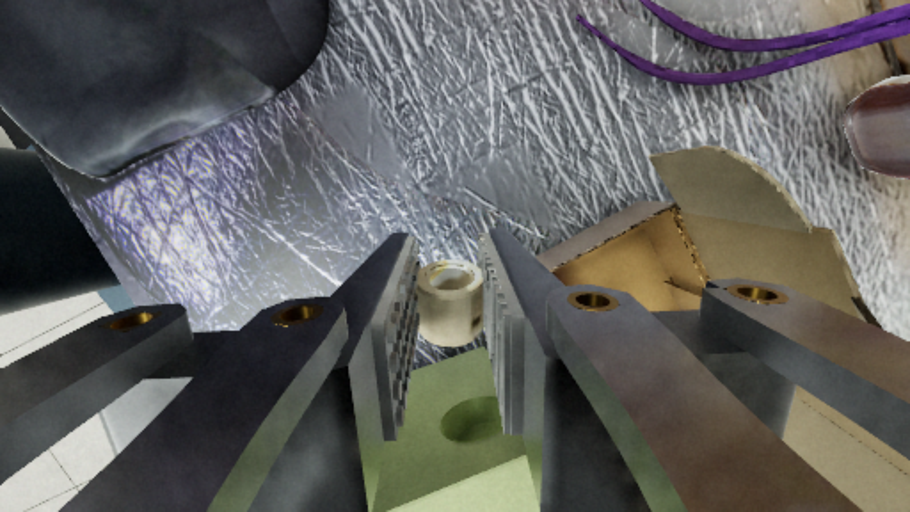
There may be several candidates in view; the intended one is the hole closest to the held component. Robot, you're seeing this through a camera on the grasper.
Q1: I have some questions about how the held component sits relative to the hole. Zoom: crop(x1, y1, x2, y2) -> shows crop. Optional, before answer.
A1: crop(280, 162, 630, 512)
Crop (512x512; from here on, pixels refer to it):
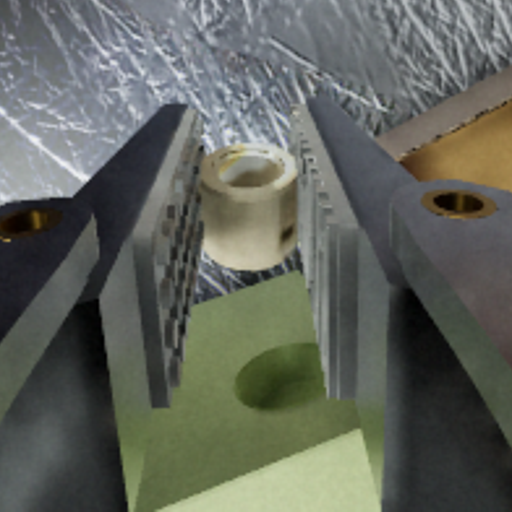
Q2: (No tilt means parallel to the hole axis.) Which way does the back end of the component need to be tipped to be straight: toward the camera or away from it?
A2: The back end needs to be tipped away from the camera.
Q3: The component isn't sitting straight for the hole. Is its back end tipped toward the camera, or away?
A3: Toward
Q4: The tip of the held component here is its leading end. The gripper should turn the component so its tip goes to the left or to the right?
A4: So the tip goes to the right.
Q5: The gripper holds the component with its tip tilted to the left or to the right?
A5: The tip is tilted to the left.
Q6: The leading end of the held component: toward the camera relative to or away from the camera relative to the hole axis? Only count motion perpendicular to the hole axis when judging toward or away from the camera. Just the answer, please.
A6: toward
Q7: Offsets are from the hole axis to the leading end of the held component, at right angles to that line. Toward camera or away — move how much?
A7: 4.9 mm away from the camera.
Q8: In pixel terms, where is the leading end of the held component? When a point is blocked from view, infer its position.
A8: [250, 238]
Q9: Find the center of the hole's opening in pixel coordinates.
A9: [286, 373]
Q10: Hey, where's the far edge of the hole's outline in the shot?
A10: [278, 345]
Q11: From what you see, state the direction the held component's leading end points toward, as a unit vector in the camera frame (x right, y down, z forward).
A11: [0.02, 0.87, 0.49]
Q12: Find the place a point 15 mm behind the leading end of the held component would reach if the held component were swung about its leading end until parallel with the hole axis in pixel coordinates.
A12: [230, 165]
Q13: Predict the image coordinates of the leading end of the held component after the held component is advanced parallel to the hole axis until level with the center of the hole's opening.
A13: [291, 386]
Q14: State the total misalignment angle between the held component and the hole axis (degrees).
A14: 24°
